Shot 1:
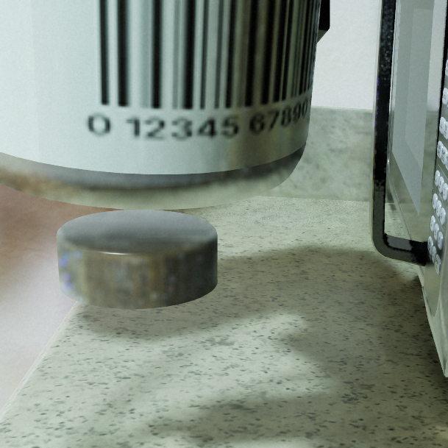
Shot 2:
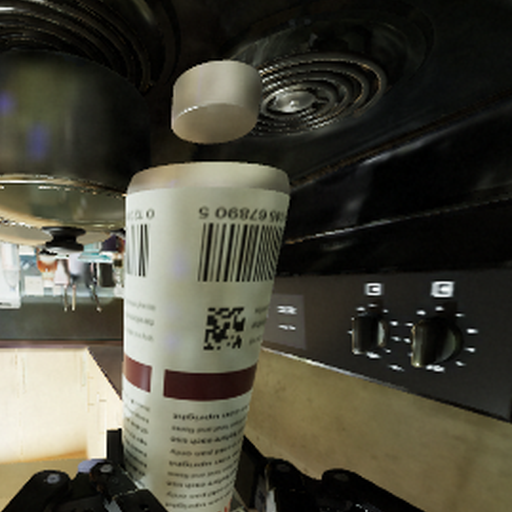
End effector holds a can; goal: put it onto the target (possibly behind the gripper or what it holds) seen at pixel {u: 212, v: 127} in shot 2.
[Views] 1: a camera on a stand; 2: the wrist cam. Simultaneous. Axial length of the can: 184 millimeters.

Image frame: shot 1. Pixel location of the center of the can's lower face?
[139, 153]

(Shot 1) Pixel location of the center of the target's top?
[138, 227]

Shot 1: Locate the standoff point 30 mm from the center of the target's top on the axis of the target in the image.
[134, 42]

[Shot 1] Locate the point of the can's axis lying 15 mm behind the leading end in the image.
[139, 58]

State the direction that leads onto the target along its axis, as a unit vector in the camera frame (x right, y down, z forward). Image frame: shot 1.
[-0.08, 0.94, 0.34]

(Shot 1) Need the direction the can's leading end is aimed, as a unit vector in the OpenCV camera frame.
[-0.13, 0.89, 0.44]

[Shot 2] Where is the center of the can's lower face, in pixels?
[206, 178]

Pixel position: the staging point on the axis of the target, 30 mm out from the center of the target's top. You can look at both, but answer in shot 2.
[202, 233]

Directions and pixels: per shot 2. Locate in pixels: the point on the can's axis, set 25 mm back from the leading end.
[198, 260]

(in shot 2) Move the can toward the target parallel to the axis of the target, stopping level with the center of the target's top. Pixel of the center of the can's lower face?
[211, 131]

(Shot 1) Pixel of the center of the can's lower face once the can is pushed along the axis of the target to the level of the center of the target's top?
[140, 232]

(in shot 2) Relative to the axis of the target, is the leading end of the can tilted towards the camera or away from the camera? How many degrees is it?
7 deg towards

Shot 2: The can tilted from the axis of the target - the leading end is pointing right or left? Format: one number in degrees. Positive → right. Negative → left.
1

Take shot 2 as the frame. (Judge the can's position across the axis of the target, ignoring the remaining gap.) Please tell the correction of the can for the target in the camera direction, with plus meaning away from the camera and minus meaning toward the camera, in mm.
-2.6 mm

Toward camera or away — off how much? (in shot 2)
2.6 mm away from the camera.

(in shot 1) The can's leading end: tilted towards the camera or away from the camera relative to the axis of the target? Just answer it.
away

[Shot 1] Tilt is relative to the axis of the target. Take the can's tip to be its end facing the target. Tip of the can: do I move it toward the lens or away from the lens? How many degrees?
Toward the lens, 7°

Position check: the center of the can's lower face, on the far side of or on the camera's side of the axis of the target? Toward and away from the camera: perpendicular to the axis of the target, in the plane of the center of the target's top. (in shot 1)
camera's side

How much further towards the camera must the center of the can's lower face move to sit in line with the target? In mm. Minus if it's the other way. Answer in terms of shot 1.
-2.6
